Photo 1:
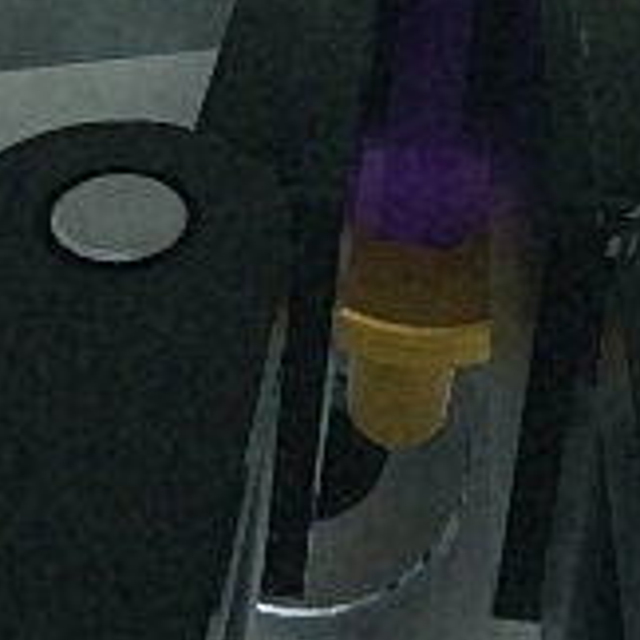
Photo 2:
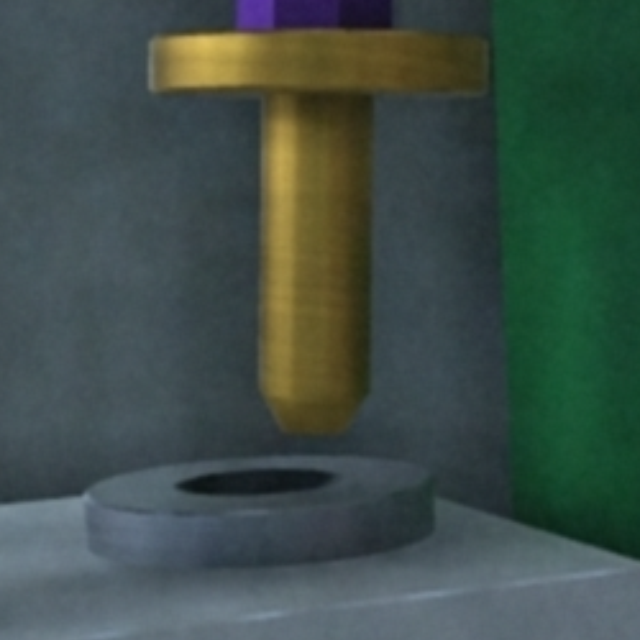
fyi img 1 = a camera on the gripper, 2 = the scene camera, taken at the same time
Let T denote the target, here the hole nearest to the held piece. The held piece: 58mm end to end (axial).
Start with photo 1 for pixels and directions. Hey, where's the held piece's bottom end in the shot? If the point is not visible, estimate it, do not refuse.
(394, 422)
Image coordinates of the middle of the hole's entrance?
(311, 442)
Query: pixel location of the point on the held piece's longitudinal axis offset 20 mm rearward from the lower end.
(414, 256)
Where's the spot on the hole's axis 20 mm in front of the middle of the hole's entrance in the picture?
(316, 297)
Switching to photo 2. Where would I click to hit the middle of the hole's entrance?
(257, 481)
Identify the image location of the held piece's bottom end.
(314, 431)
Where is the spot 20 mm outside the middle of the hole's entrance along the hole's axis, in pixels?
(243, 212)
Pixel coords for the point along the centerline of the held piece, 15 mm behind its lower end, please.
(316, 222)
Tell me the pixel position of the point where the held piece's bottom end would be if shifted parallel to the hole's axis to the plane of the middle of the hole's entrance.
(317, 489)
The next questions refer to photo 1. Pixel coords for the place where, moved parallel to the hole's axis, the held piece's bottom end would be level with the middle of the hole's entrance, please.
(391, 450)
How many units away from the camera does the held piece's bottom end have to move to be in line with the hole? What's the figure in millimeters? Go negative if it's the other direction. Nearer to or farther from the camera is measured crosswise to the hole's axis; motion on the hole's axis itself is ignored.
0.3
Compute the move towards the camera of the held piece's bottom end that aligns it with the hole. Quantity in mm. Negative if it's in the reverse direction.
-0.3
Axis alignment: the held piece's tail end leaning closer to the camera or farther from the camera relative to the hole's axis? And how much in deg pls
4° farther
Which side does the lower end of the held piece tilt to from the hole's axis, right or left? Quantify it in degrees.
1° left
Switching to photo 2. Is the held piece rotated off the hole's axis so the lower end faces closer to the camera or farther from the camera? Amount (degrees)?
2° closer
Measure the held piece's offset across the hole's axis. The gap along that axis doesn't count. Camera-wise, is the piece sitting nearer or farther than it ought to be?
nearer
